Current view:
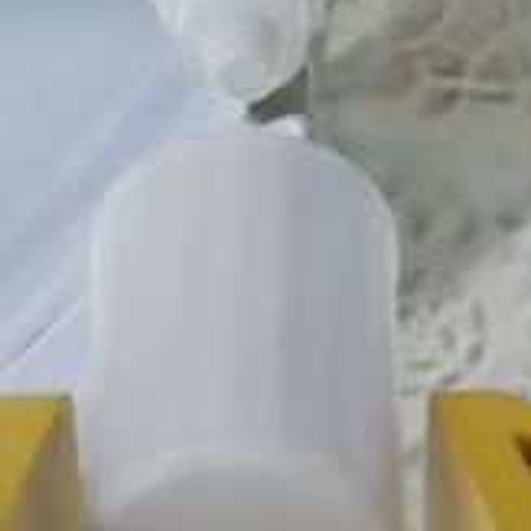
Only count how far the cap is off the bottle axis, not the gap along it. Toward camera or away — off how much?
3 mm away from the camera.

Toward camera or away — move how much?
3 mm toward the camera.
